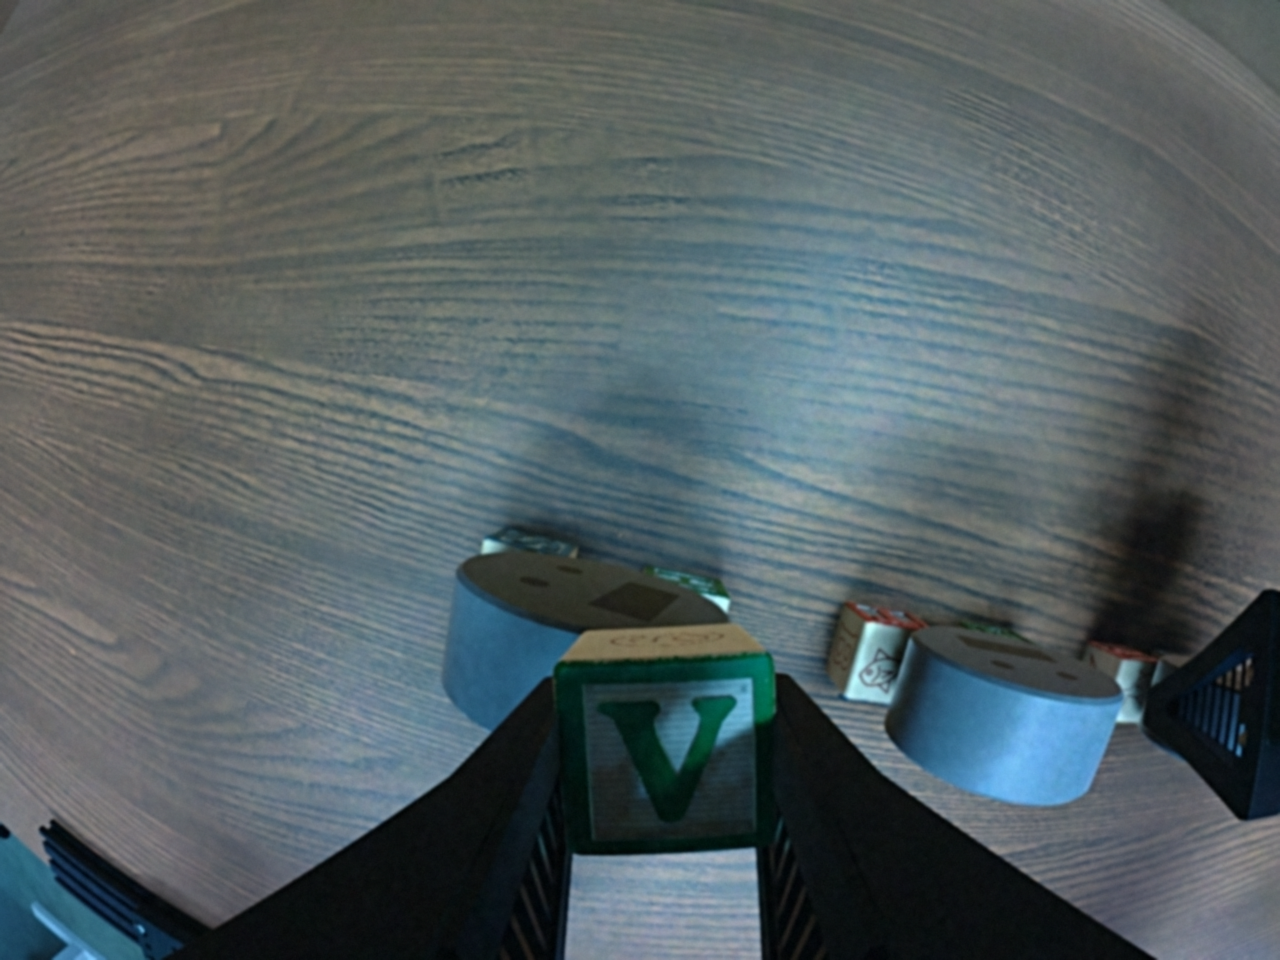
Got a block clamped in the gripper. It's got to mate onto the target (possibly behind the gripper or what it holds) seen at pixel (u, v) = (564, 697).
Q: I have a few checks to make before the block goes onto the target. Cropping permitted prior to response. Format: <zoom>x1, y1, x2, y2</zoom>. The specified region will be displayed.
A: <zoom>480, 380, 980, 880</zoom>
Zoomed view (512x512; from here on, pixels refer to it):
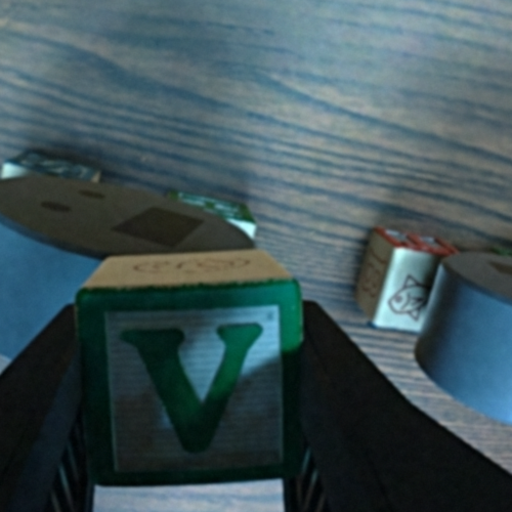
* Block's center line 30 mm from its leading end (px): (192, 392)
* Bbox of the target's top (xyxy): [36, 246, 141, 396]
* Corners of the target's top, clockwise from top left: (59, 246), (141, 264), (113, 396), (36, 378)
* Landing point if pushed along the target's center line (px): (188, 295)
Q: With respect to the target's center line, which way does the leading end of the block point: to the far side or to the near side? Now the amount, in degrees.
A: Far side, 9 degrees
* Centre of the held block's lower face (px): (189, 333)
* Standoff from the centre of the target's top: 19.8 mm
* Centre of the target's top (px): (86, 325)
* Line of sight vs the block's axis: 15 degrees
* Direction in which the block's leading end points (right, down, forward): [0.03, 0.11, 0.99]
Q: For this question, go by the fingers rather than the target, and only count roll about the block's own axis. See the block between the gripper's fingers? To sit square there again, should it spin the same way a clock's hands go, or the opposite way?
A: It should spin the same way as a clock's hands, by 2°.
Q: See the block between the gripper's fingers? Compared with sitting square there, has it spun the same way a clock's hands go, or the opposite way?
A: It has spun the opposite way to a clock's hands, by 2°.
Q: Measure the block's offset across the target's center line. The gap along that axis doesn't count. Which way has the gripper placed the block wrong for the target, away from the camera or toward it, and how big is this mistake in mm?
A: Toward the camera, 10.9 mm.
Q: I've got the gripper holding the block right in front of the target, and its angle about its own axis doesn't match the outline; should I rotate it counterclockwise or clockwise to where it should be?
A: Rotate it 15° clockwise.
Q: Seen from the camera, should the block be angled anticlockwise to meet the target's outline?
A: No
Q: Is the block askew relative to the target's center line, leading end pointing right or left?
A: Right
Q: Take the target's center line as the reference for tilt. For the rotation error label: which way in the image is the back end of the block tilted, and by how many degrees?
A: Left, 2°
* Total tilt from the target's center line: 9 degrees
